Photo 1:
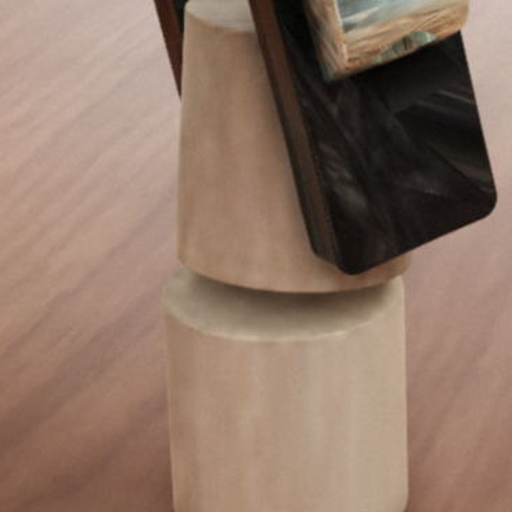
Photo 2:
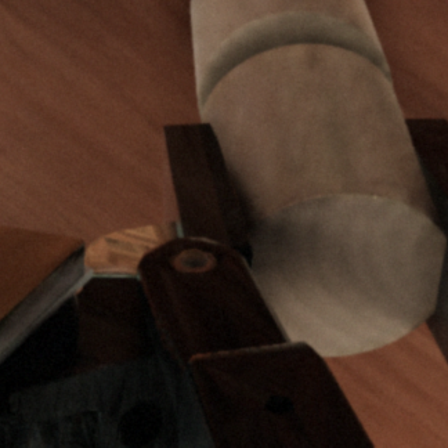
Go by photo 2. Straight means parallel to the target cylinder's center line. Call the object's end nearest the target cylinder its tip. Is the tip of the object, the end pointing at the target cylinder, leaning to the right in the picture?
No
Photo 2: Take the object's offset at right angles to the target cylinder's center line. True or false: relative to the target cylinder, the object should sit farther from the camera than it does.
False
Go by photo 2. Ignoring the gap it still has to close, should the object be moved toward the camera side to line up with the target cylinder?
Yes
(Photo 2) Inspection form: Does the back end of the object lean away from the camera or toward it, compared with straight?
The back end leans 6° away from the camera.
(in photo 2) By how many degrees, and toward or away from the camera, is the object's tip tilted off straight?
6 degrees, toward the camera.
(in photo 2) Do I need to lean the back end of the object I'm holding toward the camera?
Yes.
